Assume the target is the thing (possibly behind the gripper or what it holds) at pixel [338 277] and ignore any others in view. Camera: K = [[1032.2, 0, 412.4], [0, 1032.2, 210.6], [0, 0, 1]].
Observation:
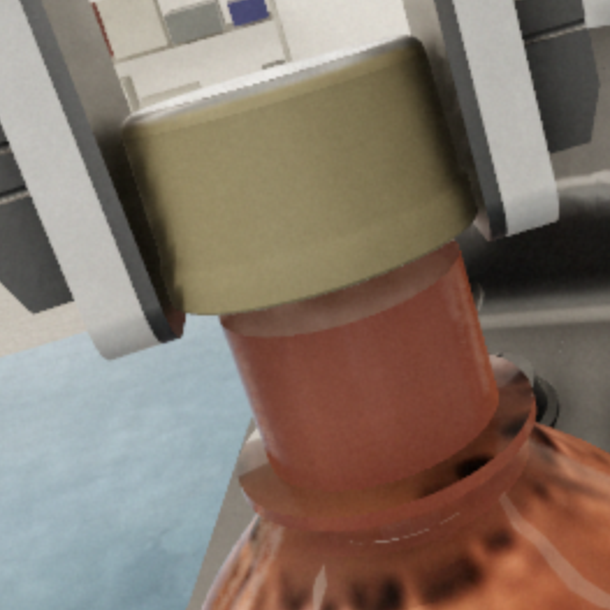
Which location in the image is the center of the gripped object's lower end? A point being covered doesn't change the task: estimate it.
(325, 252)
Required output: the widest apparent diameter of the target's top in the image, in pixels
252 px
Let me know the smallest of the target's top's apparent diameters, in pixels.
84 px
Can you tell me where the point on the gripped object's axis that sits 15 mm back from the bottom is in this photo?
(279, 104)
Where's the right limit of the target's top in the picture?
(457, 240)
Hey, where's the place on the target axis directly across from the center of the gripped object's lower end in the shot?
(328, 244)
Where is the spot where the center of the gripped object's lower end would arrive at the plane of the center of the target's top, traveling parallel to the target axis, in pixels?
(336, 287)
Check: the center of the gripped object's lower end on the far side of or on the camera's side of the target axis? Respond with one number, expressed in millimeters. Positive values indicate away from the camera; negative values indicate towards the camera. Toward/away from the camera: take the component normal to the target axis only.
-2.5
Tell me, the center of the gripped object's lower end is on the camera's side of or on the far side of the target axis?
camera's side
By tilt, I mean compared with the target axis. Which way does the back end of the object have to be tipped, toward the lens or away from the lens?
Toward the lens
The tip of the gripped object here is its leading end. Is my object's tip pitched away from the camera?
No.
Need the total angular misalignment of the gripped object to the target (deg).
5°
